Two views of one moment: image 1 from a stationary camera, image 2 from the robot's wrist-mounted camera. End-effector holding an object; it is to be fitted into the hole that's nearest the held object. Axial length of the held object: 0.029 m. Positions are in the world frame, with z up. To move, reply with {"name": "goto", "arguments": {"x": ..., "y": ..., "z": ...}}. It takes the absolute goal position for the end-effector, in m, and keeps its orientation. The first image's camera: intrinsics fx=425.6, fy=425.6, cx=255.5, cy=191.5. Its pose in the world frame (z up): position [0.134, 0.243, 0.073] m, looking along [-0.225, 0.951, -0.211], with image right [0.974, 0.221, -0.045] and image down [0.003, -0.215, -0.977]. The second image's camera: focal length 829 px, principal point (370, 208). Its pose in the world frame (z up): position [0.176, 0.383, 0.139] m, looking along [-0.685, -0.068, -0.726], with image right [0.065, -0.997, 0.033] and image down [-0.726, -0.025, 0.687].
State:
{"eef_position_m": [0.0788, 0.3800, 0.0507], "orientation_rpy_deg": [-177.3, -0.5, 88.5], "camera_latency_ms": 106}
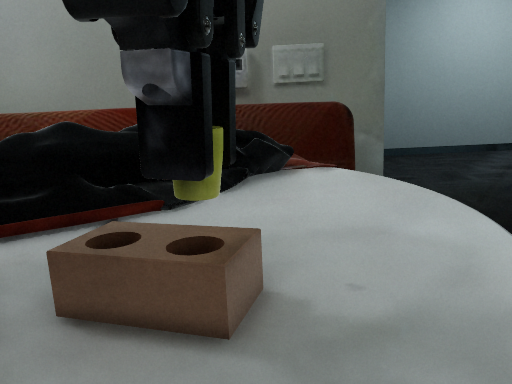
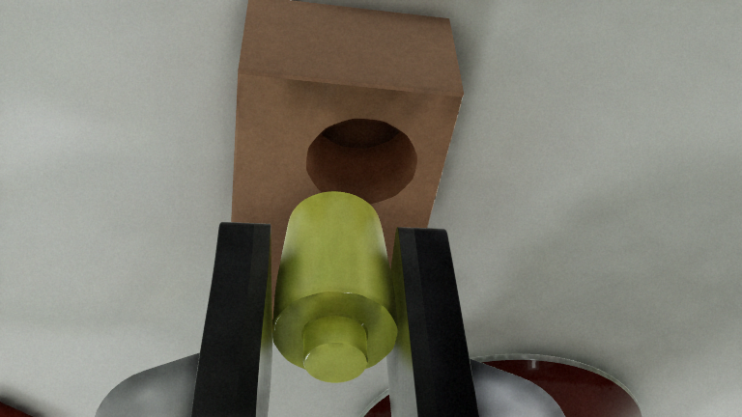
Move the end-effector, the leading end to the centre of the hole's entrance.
{"name": "goto", "arguments": {"x": 0.0787, "y": 0.3751, "z": 0.0343}}
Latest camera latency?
106 ms
